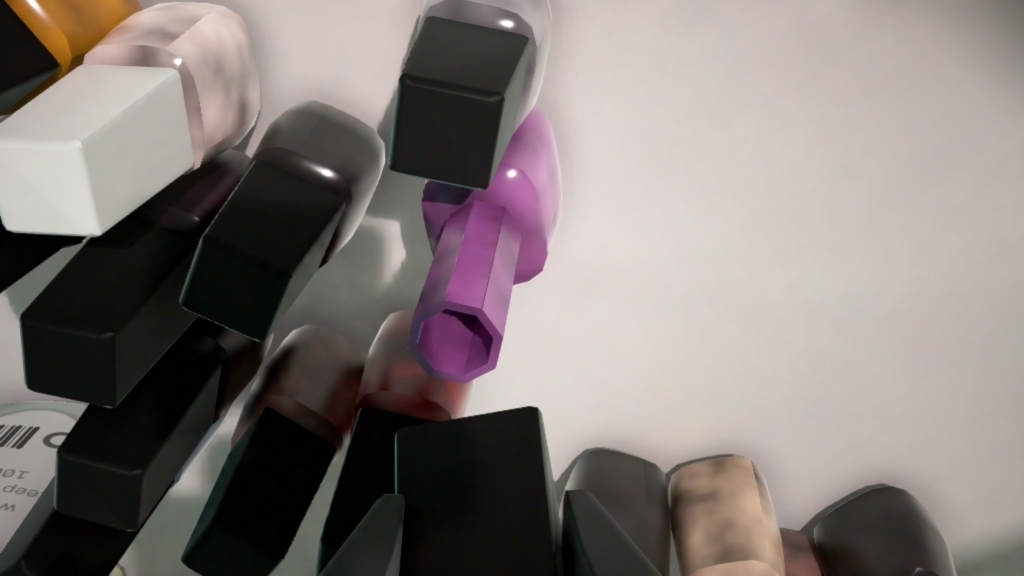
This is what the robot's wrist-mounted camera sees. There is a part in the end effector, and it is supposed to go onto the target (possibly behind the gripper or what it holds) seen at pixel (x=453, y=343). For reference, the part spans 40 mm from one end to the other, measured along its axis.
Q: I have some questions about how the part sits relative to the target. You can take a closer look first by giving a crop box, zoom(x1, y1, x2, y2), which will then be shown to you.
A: zoom(290, 116, 750, 576)
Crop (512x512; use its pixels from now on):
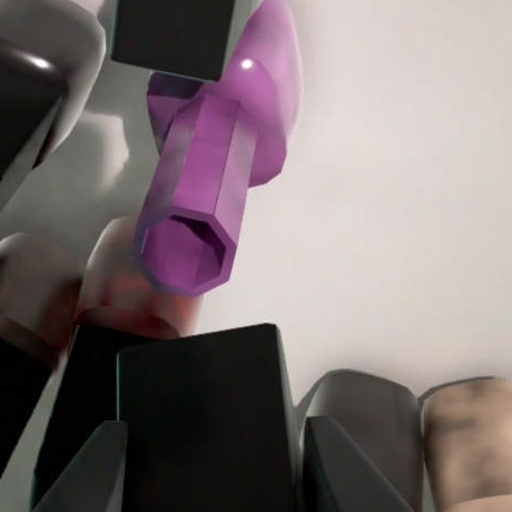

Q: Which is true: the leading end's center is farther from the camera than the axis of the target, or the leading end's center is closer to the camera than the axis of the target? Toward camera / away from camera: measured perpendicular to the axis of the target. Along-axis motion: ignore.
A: Farther

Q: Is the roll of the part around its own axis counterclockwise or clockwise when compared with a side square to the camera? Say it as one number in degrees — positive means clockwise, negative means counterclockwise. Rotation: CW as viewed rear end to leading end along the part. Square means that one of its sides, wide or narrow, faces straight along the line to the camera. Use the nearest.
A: -7

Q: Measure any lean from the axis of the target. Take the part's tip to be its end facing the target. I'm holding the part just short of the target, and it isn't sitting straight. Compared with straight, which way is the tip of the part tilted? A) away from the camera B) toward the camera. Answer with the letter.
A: A

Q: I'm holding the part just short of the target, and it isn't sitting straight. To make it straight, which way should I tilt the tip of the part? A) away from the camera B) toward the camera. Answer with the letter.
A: B

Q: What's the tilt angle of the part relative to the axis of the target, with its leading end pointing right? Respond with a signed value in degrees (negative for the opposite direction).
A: -9
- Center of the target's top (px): (182, 252)
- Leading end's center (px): (210, 399)
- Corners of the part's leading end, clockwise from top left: (114, 348), (278, 320), (300, 447), (147, 473)
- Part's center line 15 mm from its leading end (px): (216, 487)
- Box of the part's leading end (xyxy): [114, 320, 300, 473]
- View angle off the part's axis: 39°
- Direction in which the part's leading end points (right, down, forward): [-0.07, -0.46, 0.89]
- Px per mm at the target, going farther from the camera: 6.1

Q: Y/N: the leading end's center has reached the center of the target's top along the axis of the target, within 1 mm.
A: No
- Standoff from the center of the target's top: 22 mm
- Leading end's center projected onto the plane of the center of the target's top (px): (229, 294)
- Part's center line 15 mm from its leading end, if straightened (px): (194, 490)
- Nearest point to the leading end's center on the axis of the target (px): (155, 353)
